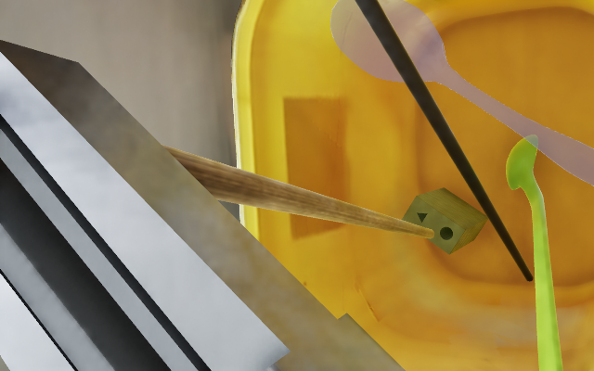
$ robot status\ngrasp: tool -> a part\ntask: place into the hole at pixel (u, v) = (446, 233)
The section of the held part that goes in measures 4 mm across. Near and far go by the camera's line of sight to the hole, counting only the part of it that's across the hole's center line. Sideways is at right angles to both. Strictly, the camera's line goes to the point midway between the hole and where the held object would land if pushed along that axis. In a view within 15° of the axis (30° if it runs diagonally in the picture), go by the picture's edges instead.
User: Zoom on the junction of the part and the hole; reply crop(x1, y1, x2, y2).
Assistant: crop(380, 190, 490, 300)
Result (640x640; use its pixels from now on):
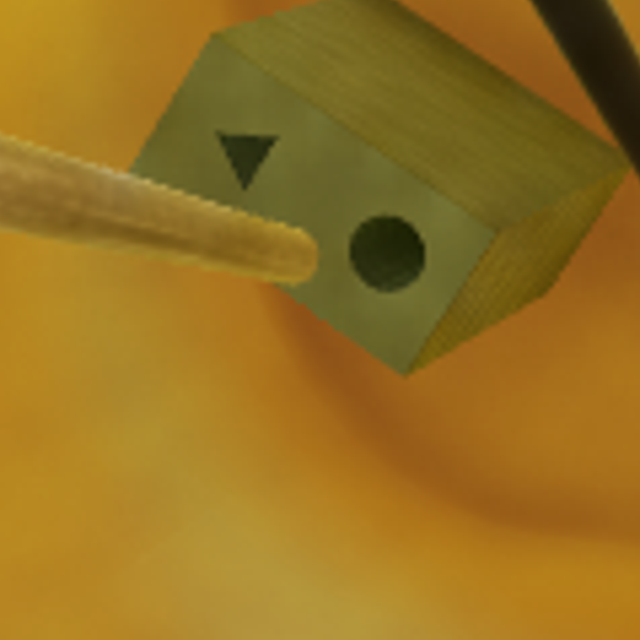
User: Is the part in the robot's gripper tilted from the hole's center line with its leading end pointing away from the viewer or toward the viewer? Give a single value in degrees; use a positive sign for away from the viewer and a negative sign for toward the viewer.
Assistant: 9
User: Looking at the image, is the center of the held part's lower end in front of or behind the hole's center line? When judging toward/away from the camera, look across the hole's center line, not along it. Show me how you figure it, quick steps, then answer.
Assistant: Leading end at (297, 258), hole at (387, 253)
Gap along the axis ≈ 32.8 mm
Pushed straight in, it lands at (443, 189)
Its miss has a component of 79.1 px toward the viewer
Scale that way ≈ 13.35 px/mm
Offset = 79.1 / 13.35 = 5.9 mm
So: In front
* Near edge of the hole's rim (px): (421, 237)
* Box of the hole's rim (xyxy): [349, 214, 425, 291]
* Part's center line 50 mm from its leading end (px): (66, 199)
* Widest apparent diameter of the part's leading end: 55 px
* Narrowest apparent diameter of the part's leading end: 53 px
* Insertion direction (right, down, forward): [0.49, -0.09, 0.87]
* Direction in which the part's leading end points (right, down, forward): [0.42, 0.13, 0.90]
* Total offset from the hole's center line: 6.4 mm
